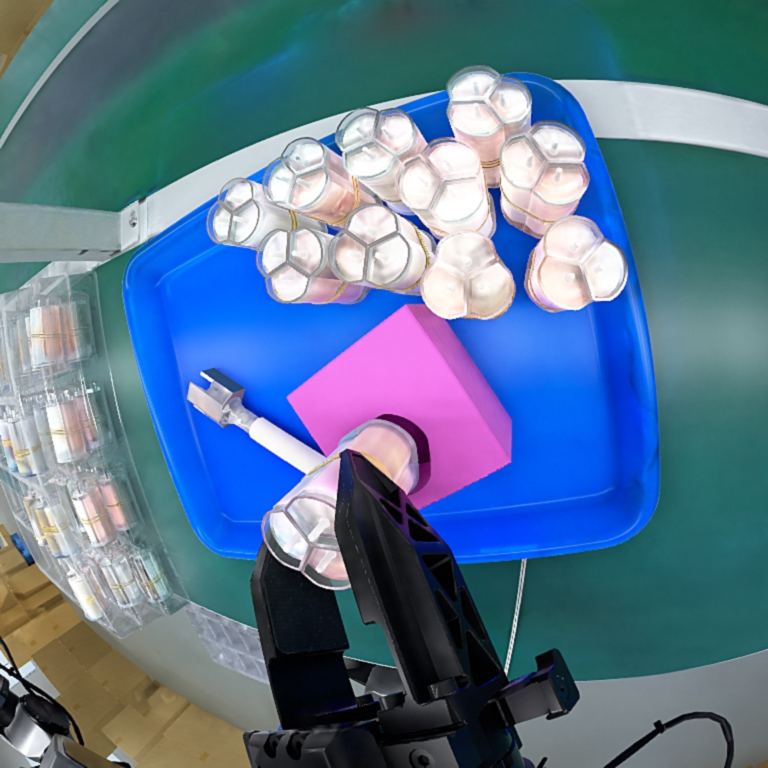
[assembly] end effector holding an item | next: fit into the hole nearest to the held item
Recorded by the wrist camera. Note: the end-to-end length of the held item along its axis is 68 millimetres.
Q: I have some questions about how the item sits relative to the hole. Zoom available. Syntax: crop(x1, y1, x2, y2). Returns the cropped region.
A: crop(280, 350, 530, 600)
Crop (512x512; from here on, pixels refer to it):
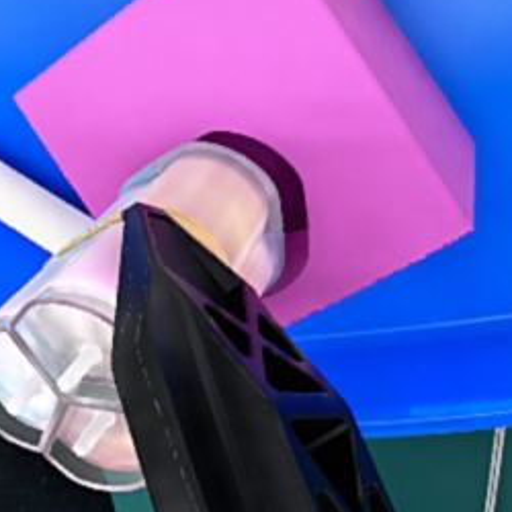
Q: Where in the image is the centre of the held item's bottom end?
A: (202, 227)
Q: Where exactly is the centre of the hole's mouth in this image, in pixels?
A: (224, 220)
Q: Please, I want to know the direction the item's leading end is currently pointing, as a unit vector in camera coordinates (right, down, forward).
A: [0.30, -0.22, 0.93]
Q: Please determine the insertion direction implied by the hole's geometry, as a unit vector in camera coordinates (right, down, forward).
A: [0.32, -0.20, 0.93]
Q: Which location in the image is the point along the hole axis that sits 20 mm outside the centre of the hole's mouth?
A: (192, 260)
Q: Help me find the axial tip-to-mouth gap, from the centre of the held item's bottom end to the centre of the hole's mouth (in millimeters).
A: 1 mm
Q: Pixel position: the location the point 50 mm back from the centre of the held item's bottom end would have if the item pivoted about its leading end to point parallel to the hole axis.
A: (97, 347)
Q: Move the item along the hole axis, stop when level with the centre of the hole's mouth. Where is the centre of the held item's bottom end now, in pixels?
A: (203, 225)
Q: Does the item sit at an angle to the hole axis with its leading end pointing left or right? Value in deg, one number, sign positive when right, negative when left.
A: -1
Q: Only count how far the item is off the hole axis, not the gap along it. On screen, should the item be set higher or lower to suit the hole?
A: higher
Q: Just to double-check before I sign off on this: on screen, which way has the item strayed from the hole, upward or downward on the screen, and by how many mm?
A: Downward, 2 mm
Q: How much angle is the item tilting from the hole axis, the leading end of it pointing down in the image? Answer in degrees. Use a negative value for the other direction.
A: -1
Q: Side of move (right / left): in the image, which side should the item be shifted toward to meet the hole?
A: Right
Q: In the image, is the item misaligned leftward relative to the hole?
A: Yes
